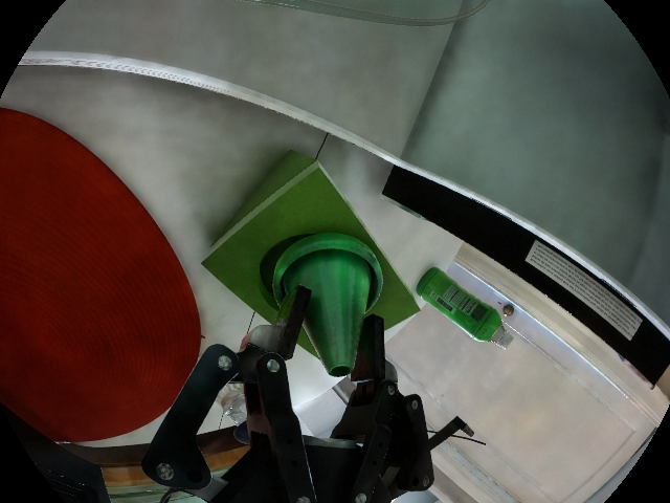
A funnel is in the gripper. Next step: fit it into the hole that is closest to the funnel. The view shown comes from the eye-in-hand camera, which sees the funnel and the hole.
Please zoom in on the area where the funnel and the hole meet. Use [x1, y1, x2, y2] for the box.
[210, 210, 440, 440]
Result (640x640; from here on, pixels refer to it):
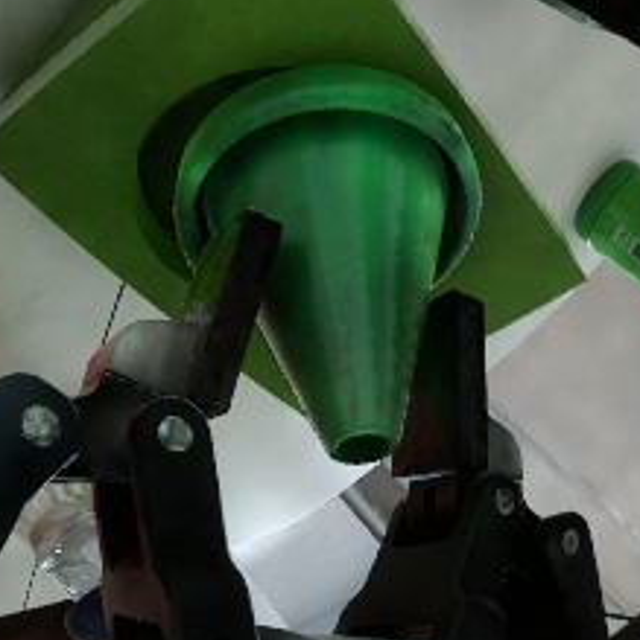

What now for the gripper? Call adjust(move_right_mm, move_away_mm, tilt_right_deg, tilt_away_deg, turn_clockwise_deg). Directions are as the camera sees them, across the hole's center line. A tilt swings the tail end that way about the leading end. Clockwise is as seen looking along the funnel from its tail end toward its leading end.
adjust(-11.2, 0.9, 0, -1, 0)

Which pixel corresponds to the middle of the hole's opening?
x=279, y=201

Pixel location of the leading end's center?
x=326, y=196

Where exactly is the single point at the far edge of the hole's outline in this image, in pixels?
x=291, y=305

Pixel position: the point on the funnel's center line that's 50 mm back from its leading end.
x=350, y=361

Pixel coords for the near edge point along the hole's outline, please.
x=265, y=67

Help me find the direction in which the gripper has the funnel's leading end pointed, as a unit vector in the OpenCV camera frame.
[-0.11, -0.51, 0.85]

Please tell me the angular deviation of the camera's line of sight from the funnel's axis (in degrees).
38 deg

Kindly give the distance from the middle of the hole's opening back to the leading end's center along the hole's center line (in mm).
0.6 mm

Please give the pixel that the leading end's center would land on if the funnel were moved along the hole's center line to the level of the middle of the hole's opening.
x=326, y=194

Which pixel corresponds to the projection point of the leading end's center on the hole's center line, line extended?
x=279, y=203

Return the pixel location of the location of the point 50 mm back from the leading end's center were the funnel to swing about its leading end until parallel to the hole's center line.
x=349, y=359
